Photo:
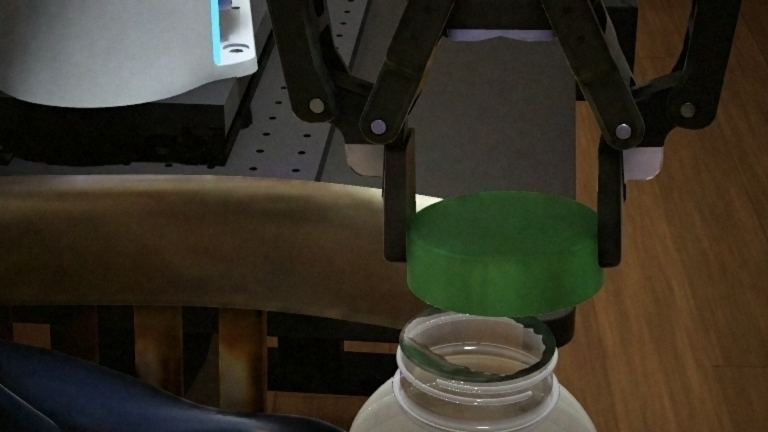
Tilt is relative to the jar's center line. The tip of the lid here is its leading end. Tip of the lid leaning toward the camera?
Yes
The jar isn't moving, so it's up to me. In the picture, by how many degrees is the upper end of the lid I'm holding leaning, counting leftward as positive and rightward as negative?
3°
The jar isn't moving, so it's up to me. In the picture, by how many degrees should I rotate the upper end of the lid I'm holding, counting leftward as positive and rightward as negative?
-3°
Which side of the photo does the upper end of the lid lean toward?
The left.
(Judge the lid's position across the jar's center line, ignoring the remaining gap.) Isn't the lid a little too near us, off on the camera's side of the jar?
No
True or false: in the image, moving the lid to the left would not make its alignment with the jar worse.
True
